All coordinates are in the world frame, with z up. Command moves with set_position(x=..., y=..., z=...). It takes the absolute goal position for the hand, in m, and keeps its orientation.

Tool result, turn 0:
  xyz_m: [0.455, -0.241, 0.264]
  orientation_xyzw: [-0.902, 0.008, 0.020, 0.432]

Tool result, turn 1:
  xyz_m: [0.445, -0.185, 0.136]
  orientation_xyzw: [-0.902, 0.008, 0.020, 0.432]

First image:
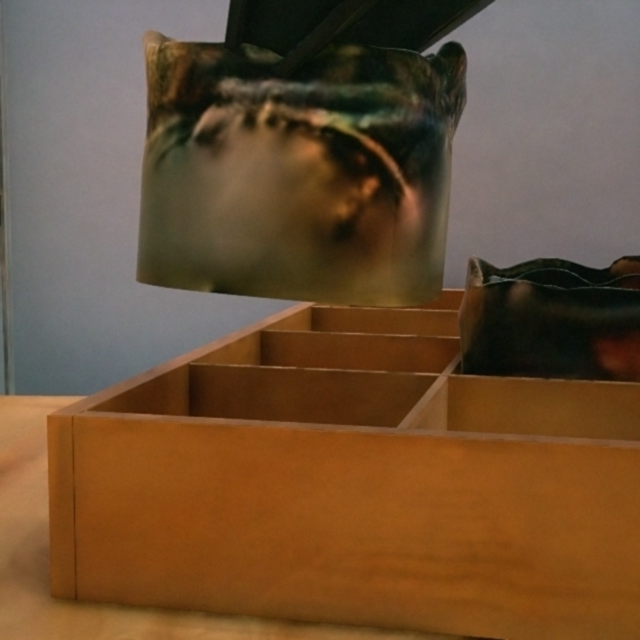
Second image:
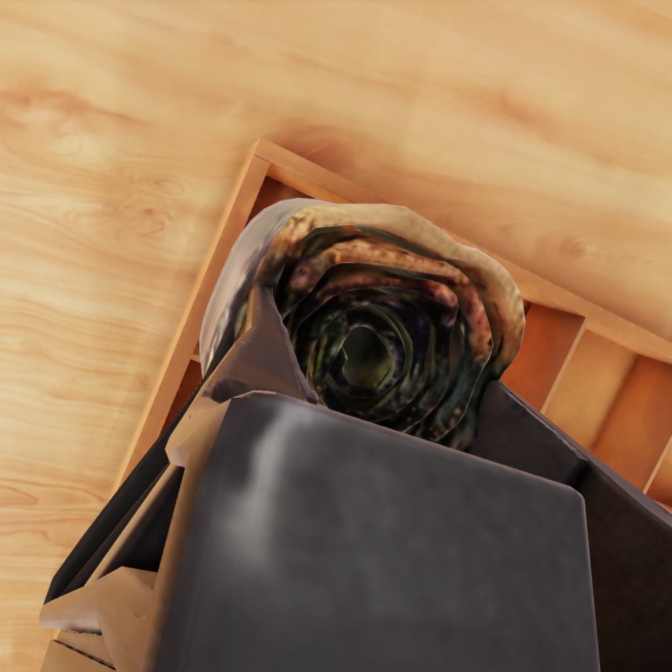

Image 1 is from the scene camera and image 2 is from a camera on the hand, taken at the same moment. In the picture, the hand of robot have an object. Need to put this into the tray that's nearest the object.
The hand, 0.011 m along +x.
set_position(x=0.456, y=-0.185, z=0.136)
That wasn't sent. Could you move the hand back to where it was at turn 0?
set_position(x=0.455, y=-0.241, z=0.264)
